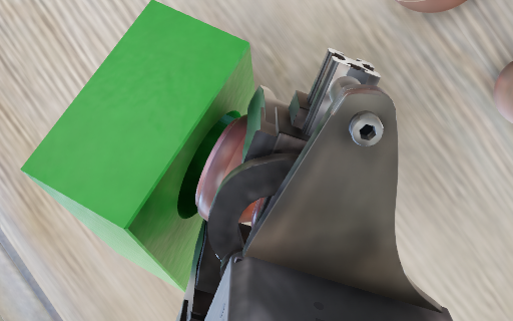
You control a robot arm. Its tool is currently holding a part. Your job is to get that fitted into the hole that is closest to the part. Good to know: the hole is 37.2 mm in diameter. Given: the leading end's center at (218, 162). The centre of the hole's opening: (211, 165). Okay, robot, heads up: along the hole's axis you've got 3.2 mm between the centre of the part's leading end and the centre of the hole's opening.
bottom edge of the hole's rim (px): (183, 218)
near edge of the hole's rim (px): (193, 156)
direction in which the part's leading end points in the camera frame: [-0.89, -0.42, 0.16]
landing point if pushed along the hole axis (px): (209, 157)
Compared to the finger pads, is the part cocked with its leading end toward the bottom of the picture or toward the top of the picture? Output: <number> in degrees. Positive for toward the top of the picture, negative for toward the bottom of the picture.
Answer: -1
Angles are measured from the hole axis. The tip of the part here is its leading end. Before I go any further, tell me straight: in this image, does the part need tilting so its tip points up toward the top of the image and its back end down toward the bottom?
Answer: Yes
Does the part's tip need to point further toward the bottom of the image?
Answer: No
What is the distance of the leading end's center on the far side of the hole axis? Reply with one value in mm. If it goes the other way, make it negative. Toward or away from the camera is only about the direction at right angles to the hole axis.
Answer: -5.1
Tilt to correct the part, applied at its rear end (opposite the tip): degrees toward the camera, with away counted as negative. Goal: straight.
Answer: 4°
